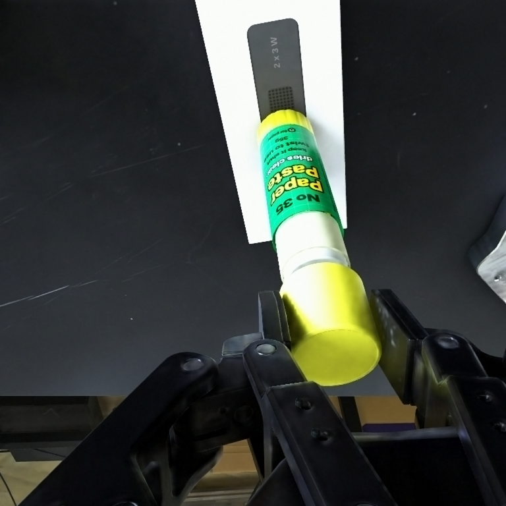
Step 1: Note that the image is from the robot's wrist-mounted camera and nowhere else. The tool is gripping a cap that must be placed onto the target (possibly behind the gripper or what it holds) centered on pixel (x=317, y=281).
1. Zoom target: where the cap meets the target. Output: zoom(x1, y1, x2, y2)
zoom(230, 230, 420, 420)
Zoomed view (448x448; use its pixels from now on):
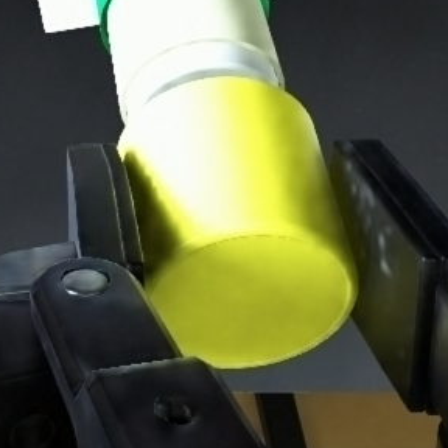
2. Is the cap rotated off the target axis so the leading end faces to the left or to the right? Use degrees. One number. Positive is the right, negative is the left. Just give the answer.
1
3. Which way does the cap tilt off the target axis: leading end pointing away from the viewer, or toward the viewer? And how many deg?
Away, 4°
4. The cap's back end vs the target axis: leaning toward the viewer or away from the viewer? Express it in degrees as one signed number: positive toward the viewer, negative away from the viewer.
4
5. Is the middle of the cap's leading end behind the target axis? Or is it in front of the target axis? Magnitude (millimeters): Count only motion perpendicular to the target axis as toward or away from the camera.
In front, 3 mm
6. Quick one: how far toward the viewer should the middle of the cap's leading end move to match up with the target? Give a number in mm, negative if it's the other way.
-3
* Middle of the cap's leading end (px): [215, 151]
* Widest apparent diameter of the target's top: 157 px
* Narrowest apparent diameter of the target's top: 104 px
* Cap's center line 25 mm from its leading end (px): [242, 280]
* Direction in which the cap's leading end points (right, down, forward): [-0.04, -0.63, 0.77]
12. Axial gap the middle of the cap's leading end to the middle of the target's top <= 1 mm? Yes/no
No
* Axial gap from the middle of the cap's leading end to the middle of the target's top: 9 mm
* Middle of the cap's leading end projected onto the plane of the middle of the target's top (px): [205, 108]
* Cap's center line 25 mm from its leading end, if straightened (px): [246, 287]
